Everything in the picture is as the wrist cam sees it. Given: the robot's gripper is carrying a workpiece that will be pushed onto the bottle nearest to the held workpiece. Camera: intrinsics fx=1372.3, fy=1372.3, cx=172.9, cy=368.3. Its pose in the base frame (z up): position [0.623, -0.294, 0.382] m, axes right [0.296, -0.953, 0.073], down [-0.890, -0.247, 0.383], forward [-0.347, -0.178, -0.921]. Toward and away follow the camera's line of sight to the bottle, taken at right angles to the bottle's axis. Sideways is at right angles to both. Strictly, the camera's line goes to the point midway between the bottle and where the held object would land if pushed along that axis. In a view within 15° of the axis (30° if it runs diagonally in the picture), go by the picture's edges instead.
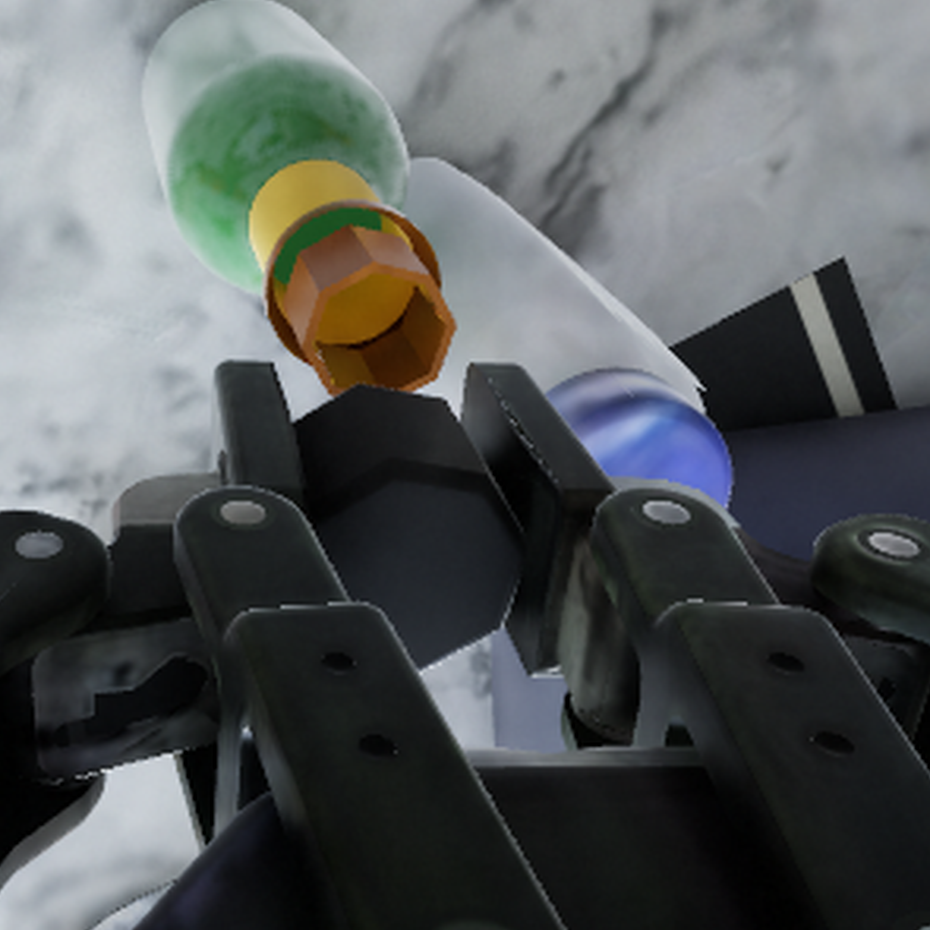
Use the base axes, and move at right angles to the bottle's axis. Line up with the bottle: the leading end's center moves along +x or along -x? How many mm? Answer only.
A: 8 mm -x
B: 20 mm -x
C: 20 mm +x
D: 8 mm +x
D
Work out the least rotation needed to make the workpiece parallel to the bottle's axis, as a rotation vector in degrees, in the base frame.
[0, 2, 0]
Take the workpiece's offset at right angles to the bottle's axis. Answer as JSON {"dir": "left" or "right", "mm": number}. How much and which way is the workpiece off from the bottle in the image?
{"dir": "left", "mm": 9}
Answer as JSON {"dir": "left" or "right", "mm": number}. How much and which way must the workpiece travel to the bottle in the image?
{"dir": "right", "mm": 9}
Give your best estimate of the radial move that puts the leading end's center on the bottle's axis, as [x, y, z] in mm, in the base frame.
[7.6, -5.7, 0.0]
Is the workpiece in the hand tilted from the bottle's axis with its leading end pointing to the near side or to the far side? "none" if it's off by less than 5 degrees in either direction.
none
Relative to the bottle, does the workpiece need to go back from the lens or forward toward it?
Forward toward the lens, 1 mm.
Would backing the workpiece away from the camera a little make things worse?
Yes
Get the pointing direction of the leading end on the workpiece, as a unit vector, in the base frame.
[0.03, -0.01, -1.00]
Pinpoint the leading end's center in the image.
(370, 479)
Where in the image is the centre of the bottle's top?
(379, 336)
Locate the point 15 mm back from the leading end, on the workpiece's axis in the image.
(396, 544)
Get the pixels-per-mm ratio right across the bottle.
7.2
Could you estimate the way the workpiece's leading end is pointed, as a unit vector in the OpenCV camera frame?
[-0.06, -0.41, 0.91]
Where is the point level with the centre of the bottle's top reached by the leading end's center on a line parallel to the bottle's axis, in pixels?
(323, 374)
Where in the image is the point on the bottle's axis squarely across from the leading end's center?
(436, 434)
